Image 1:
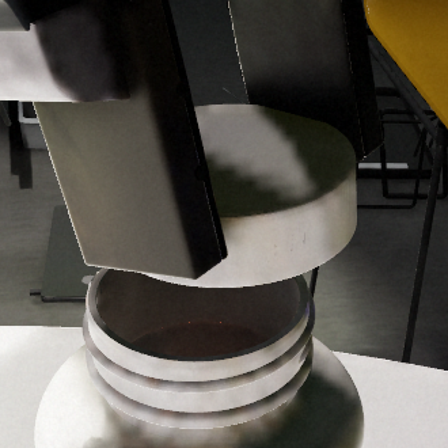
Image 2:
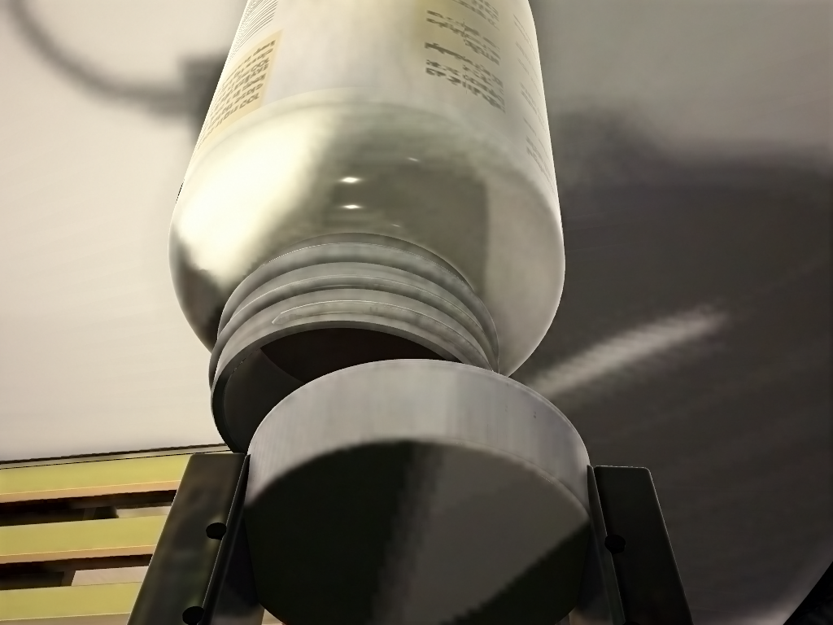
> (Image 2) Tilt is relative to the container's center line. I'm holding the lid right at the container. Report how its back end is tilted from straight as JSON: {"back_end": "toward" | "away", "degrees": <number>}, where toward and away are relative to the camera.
{"back_end": "toward", "degrees": 3.8}

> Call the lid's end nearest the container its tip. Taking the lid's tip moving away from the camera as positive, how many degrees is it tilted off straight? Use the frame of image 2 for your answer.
3.8°

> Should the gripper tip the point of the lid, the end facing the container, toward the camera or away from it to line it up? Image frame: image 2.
Toward the camera

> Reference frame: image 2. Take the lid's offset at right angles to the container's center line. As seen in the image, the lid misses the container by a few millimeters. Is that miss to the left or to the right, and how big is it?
To the right, 8.5 mm
